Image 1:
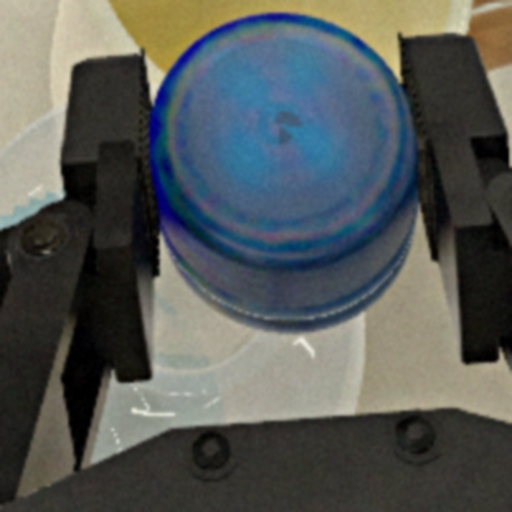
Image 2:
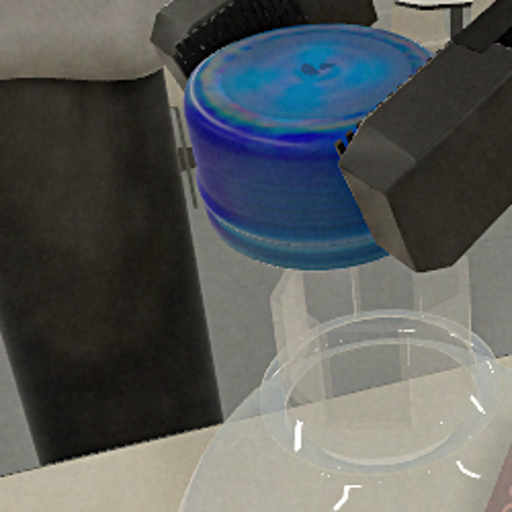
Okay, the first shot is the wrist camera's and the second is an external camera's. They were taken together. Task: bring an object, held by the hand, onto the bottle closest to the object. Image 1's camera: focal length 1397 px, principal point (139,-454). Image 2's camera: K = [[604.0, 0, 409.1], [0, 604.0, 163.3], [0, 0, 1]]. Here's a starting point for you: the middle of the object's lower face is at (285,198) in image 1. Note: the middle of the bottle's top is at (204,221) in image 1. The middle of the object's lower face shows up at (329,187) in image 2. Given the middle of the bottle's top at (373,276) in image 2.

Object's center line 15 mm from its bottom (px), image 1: (281,134)
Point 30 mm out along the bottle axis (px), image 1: (255,139)
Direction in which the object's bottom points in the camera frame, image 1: [0.10, 0.78, 0.62]
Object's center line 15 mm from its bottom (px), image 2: (319,87)
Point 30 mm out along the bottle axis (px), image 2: (356,40)
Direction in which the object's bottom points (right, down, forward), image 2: [0.00, 0.81, 0.58]
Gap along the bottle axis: 10.3 mm
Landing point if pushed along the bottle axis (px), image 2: (335,257)
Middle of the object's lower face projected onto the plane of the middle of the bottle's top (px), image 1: (266,224)
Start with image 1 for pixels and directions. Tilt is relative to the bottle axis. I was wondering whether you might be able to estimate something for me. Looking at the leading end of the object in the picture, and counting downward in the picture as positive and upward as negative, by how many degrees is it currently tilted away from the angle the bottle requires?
+10°
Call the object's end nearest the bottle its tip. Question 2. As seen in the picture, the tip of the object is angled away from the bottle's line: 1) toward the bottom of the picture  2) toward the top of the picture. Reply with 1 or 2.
1
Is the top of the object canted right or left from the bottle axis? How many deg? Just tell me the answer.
Left, 14°
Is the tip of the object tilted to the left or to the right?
The tip is tilted to the right.
